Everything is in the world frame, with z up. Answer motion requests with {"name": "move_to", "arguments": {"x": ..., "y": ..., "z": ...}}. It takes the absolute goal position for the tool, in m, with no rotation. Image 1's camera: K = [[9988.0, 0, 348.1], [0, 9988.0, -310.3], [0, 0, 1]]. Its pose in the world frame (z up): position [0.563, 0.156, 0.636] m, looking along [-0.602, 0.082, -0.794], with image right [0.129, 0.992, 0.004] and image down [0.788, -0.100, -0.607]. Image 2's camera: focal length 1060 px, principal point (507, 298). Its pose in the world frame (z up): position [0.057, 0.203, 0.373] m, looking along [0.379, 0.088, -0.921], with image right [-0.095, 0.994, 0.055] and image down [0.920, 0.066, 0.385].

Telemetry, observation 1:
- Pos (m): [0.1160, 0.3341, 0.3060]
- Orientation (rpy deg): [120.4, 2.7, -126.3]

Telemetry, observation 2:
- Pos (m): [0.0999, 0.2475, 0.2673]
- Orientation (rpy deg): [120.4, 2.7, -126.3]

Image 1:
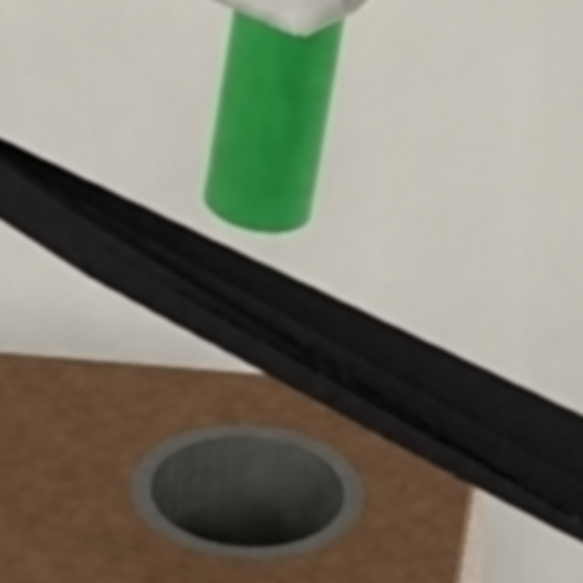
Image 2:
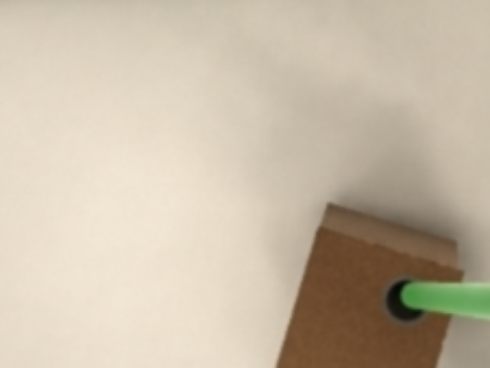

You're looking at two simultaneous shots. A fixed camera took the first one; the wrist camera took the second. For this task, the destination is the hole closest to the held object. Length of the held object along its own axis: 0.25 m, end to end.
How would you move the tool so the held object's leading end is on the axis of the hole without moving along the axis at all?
{"name": "move_to", "arguments": {"x": 0.1020, "y": 0.2471, "z": 0.2682}}

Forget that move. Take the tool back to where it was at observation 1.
{"name": "move_to", "arguments": {"x": 0.1160, "y": 0.3341, "z": 0.3060}}

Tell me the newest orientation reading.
[120.4, 2.7, -126.3]
